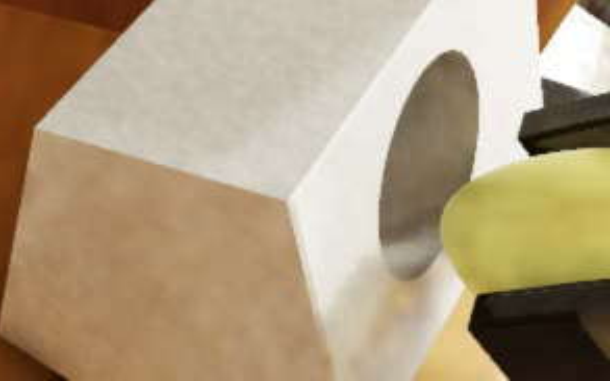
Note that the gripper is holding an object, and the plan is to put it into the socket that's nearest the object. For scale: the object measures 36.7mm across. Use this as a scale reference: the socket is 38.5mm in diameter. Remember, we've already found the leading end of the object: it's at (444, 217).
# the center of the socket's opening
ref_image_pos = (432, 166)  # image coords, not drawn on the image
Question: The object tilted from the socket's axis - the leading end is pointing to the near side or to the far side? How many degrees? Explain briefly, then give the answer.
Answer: Leading end at (444, 217)
20 mm back along its center line: (565, 250)
If it were straight, that would be at (564, 250)
The difference has a component of 0.2 px to the far side
At about 1.69 px/mm, that's 0.2 / 1.69 = 0.1 mm
Its tail end leans asin(0.1 / 20) = 0° that way
So: 0°

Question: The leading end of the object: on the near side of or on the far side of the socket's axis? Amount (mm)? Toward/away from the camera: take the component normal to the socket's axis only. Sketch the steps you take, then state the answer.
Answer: Leading end at (444, 217), socket at (432, 166)
Gap along the axis ≈ 0.2 mm
Pushed straight in, it lands at (442, 217)
Its miss has a component of 22.3 px to the far side
Scale that way ≈ 2.17 px/mm
Offset = 22.3 / 2.17 = 10.3 mm
So: 10.3 mm to the far side

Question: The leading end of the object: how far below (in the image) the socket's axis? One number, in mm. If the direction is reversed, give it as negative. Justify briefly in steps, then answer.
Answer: Leading end at (444, 217), socket at (432, 166)
Gap along the axis ≈ 0.2 mm
Pushed straight in, it lands at (442, 217)
Its miss has a component of 46.3 px toward the bottom of the picture
Scale that way ≈ 6.04 px/mm
Offset = 46.3 / 6.04 = 7.7 mm
So: 7.7
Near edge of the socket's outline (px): (387, 152)
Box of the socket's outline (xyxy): [378, 50, 479, 281]
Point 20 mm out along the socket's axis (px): (557, 197)
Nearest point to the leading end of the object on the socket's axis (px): (433, 166)
